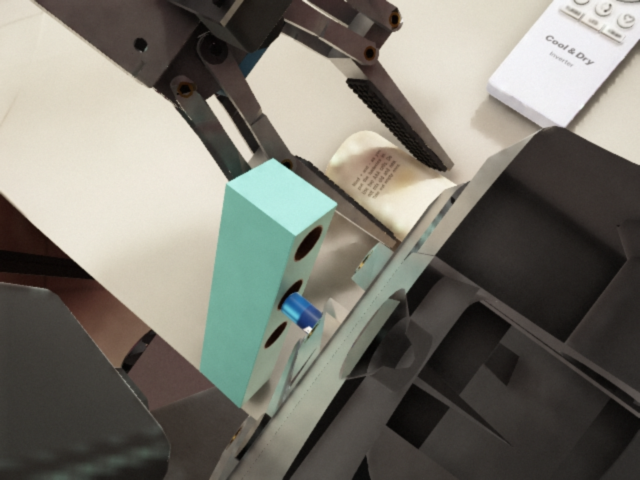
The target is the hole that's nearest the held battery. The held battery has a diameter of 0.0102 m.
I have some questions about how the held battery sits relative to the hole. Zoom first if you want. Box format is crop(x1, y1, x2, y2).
crop(240, 240, 340, 340)
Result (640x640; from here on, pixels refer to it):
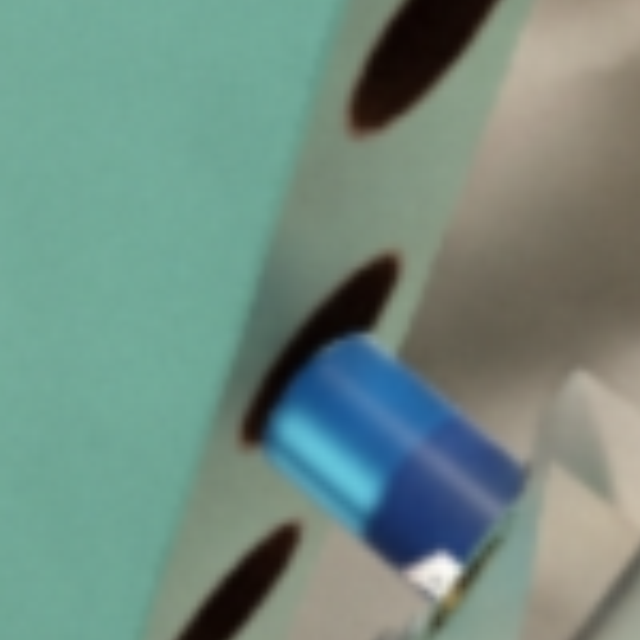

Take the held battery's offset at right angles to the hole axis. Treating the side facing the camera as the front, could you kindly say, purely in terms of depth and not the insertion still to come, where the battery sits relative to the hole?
In front of it

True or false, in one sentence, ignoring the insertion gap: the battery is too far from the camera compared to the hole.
False, it is not too far from the camera.

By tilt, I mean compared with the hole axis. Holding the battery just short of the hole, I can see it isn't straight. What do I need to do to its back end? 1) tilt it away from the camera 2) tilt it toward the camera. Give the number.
1

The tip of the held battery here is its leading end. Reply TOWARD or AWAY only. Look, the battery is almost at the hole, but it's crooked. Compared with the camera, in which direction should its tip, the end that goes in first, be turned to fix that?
TOWARD
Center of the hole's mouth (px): [321, 350]
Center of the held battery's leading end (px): [311, 392]
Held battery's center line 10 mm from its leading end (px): [425, 488]
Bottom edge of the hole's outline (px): [246, 444]
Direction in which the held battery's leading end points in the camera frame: [-0.75, -0.56, 0.35]
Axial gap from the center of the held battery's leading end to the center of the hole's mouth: 3 mm
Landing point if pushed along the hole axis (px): [276, 364]
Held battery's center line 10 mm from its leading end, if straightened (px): [429, 488]
